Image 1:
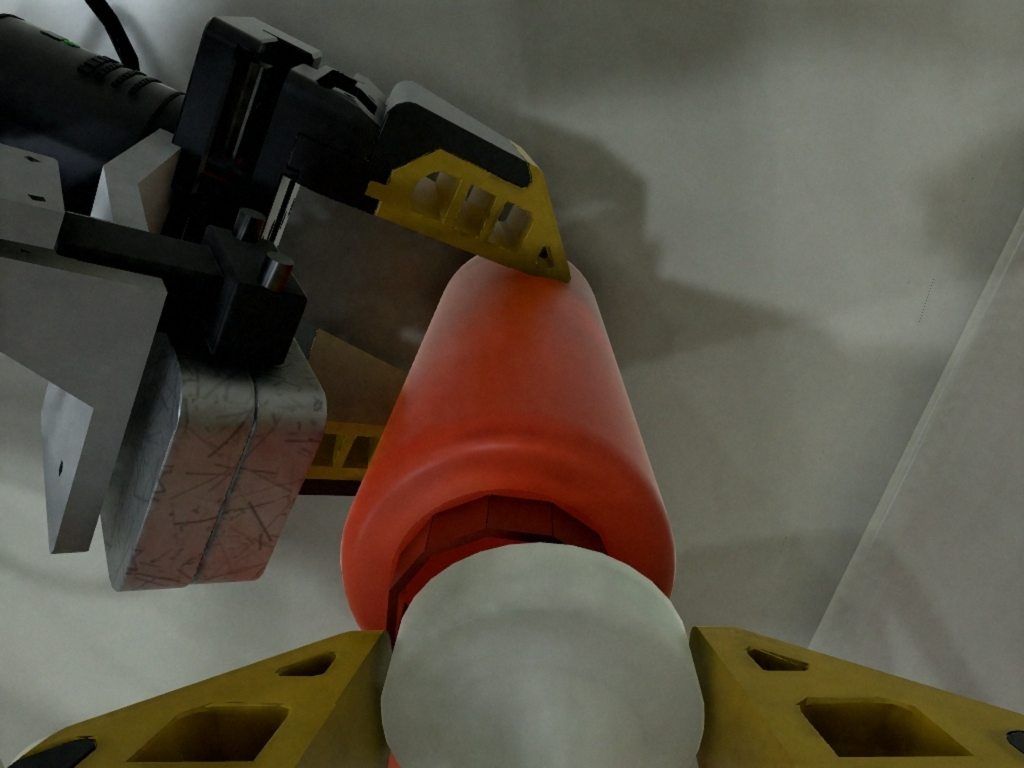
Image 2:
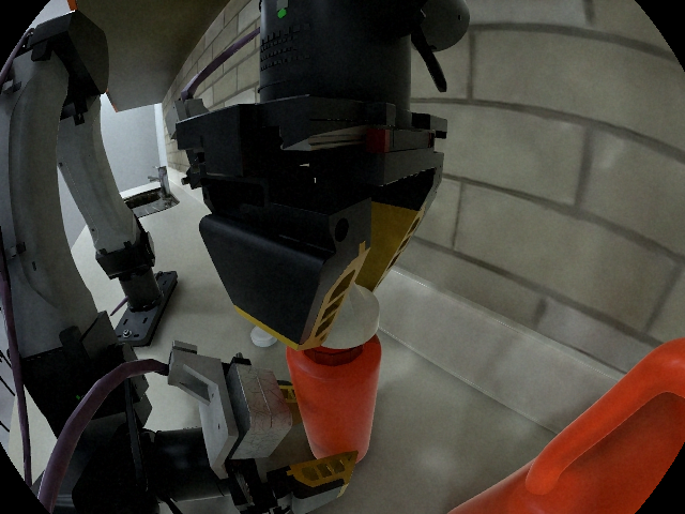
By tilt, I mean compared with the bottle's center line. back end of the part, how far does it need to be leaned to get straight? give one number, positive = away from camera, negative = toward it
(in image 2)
+1.7°

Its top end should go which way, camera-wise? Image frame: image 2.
Away from the camera.

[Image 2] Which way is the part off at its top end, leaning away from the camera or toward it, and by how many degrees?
Toward the camera, 1.7°

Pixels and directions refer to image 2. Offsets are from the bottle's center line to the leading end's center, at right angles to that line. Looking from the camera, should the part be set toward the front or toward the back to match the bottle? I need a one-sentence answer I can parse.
It should be set toward the front.

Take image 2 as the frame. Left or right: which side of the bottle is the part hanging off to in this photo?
right
